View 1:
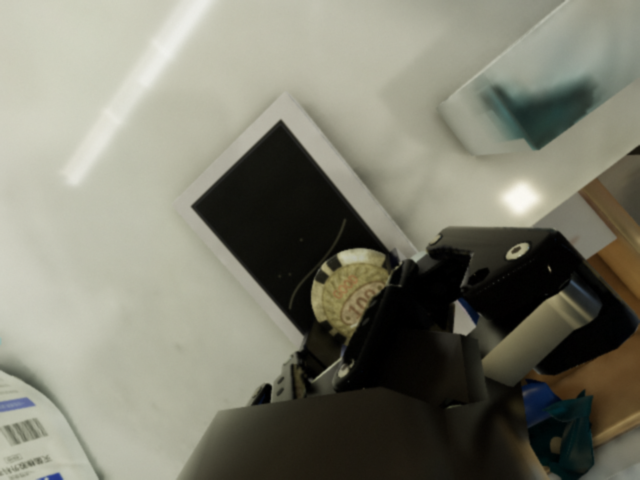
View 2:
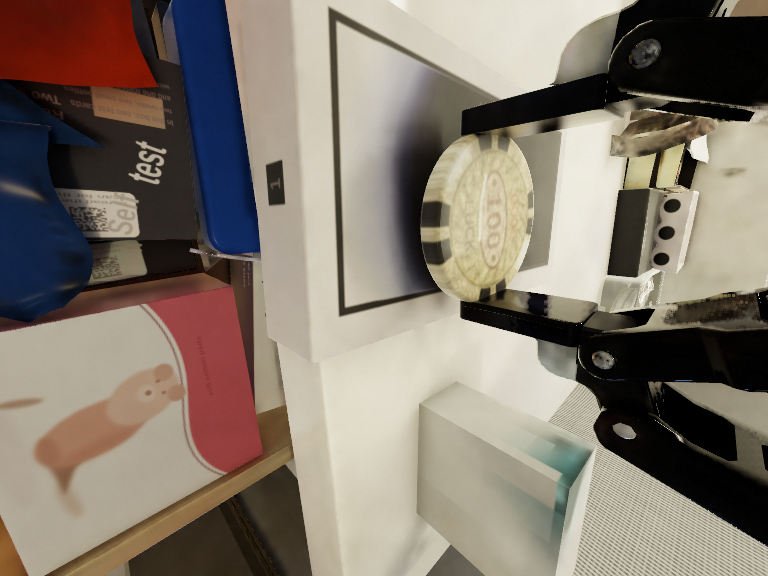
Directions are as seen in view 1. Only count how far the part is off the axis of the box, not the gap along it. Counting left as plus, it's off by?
-27 mm
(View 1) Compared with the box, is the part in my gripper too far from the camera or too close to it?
It's too far from the camera.
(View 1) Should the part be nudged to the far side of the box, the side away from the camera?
No
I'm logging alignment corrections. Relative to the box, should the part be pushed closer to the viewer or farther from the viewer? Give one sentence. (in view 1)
It should be pushed closer to the viewer.
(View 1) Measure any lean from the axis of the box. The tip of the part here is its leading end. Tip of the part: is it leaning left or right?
Left.
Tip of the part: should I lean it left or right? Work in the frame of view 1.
Right.
